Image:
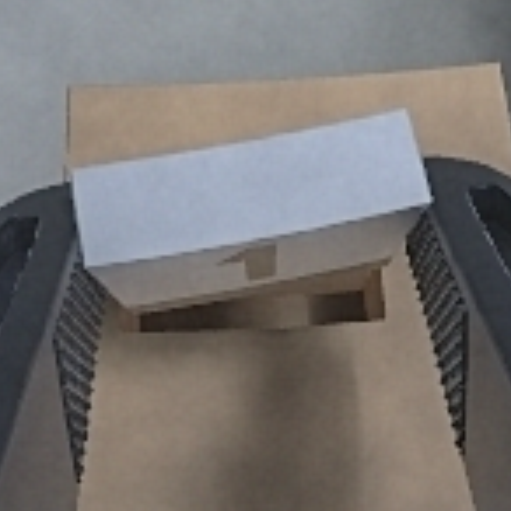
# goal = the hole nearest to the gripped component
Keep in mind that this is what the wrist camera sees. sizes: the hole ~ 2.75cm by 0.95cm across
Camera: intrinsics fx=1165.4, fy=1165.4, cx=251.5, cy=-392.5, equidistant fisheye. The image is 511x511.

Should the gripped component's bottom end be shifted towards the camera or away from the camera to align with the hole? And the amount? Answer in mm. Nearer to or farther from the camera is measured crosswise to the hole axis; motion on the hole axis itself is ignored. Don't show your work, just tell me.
1.5 mm towards

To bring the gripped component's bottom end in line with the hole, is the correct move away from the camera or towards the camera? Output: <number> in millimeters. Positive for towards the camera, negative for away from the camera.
1.5

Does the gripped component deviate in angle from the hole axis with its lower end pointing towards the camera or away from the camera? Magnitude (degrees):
9° away

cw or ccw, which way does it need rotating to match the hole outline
cw

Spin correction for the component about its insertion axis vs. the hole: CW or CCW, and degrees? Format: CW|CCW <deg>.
CW 8

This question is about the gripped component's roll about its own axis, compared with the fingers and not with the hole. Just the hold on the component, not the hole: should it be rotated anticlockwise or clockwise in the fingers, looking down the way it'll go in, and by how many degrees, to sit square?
Clockwise, 8°

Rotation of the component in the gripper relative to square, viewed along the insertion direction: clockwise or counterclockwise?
Counterclockwise
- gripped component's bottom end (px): (253, 258)
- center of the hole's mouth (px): (251, 287)
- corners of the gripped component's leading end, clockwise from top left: (122, 244), (369, 198), (386, 267), (134, 315)
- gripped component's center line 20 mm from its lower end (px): (251, 224)
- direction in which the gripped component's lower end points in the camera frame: [0.01, 0.65, 0.76]
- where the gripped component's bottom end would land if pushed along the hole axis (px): (254, 274)
